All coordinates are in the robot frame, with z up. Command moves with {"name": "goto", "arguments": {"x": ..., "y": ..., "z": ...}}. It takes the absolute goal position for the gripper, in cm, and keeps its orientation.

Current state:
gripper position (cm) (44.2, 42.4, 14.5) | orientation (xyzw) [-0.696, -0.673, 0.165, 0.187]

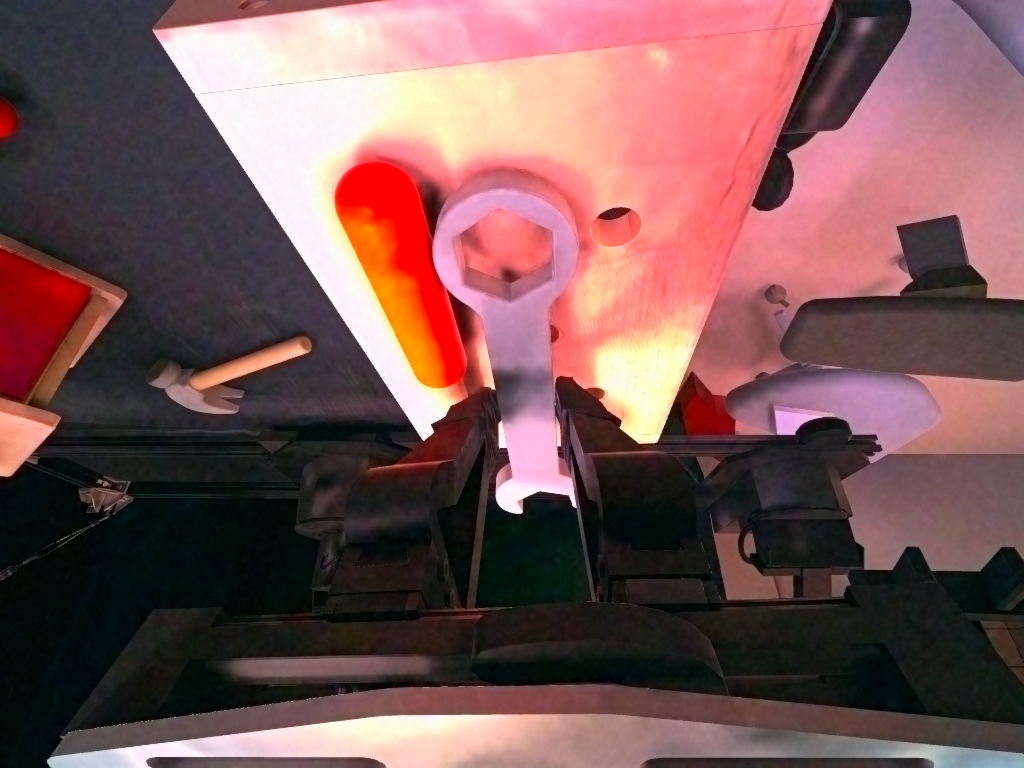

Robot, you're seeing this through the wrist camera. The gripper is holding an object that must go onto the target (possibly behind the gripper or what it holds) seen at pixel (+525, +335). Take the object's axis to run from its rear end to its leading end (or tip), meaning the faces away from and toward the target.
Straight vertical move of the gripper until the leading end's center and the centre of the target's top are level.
{"name": "goto", "arguments": {"x": 44.2, "y": 42.4, "z": 12.8}}
